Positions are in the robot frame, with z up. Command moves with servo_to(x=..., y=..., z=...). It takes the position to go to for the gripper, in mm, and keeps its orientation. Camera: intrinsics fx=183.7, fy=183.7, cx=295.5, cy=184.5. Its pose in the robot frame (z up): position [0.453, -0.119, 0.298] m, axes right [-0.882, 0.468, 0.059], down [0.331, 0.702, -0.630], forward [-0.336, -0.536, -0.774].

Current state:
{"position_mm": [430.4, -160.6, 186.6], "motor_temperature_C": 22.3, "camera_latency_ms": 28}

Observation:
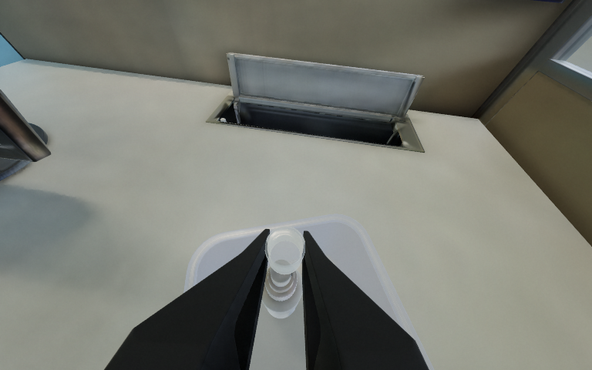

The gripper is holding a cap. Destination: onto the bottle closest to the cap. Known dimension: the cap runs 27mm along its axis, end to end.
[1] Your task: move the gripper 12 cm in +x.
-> servo_to(x=550.4, y=-160.6, z=186.6)
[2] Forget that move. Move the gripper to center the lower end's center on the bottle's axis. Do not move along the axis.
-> servo_to(x=436.2, y=-154.7, z=186.6)
